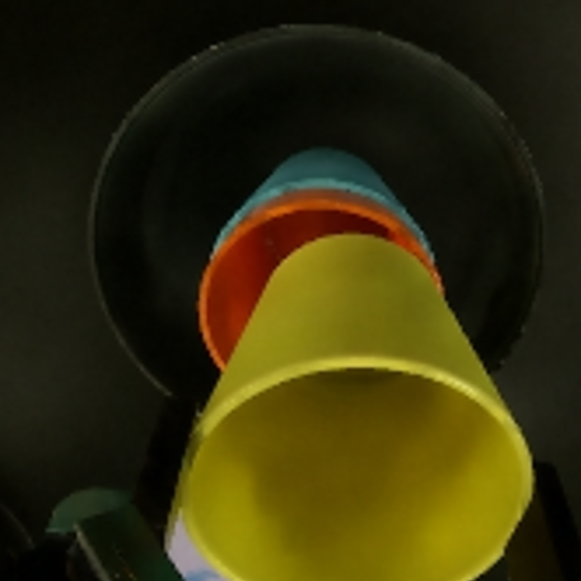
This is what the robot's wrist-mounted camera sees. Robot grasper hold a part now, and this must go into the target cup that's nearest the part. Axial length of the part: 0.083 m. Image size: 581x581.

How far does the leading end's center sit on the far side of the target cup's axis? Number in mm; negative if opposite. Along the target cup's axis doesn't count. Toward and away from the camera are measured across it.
-5.0

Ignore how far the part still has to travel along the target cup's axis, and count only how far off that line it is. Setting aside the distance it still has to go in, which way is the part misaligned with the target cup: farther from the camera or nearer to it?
Nearer

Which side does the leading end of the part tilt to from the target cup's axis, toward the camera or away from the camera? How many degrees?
4° toward
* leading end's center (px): (352, 313)
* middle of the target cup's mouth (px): (323, 320)
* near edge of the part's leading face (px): (352, 231)
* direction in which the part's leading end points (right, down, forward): [-0.08, -0.59, 0.80]
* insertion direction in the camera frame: [-0.08, -0.54, 0.84]
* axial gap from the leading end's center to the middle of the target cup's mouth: 5.2 mm
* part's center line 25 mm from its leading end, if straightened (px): (354, 353)
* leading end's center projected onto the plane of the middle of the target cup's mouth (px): (351, 306)
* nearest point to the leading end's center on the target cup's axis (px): (323, 327)
